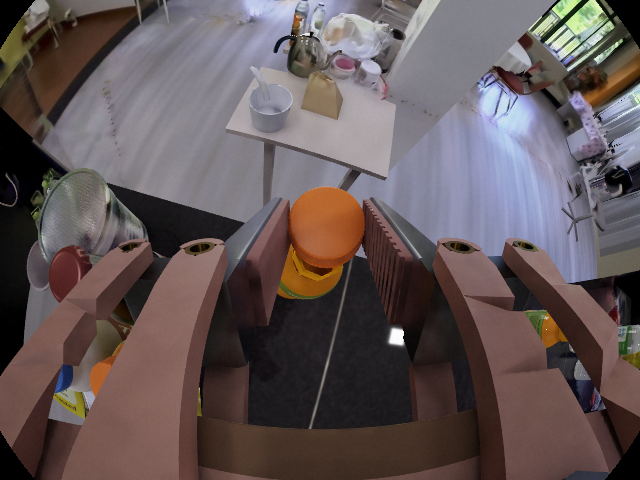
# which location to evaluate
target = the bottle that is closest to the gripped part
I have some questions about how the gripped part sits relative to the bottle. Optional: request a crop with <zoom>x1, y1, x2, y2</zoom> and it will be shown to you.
<zoom>250, 150, 390, 290</zoom>
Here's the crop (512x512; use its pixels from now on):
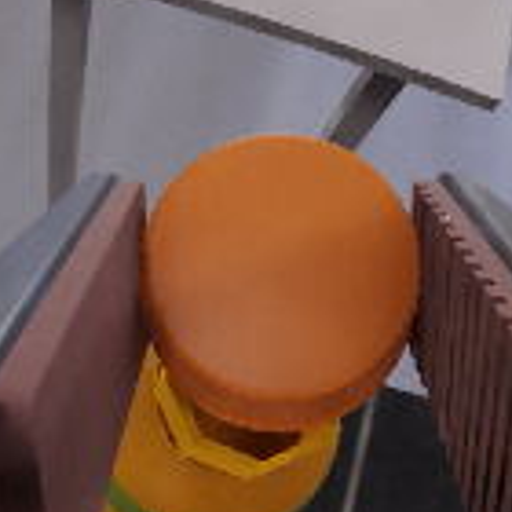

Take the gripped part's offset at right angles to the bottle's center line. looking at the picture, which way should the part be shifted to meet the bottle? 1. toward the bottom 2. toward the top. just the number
1

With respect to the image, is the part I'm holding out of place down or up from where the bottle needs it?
up

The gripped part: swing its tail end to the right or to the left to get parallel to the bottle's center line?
right
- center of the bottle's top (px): (261, 375)
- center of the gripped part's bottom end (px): (279, 300)
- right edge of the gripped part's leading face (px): (410, 300)
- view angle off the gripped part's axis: 14.2 degrees
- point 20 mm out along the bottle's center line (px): (297, 347)
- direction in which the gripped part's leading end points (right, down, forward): [0.02, 0.22, 0.98]
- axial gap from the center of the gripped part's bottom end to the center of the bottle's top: 17.7 mm
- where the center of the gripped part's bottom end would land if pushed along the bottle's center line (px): (249, 331)
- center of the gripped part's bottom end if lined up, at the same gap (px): (292, 350)
